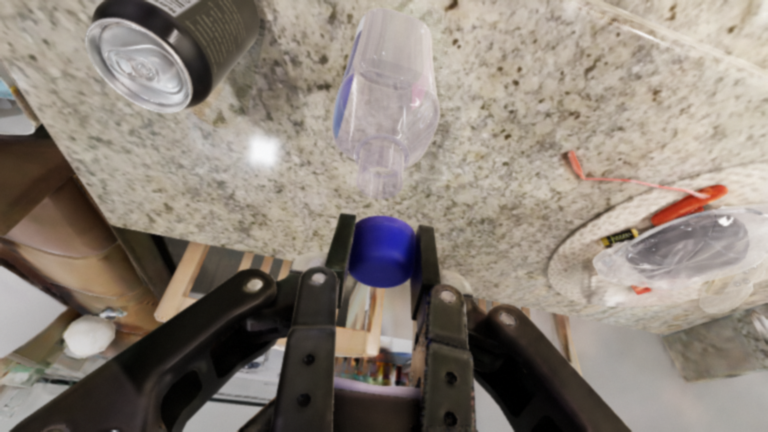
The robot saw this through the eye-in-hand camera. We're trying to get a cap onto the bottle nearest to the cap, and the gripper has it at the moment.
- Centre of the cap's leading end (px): [383, 236]
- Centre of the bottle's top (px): [379, 182]
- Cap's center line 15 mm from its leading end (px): [380, 264]
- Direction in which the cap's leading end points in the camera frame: [0.08, -0.75, 0.65]
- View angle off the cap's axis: 53.1°
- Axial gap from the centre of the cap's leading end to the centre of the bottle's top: 33.6 mm
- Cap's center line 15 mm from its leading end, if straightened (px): [381, 264]
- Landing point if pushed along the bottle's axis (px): [386, 186]
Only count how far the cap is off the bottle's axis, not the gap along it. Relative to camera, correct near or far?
Near
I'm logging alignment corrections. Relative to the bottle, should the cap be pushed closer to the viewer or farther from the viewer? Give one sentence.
It should be pushed closer to the viewer.
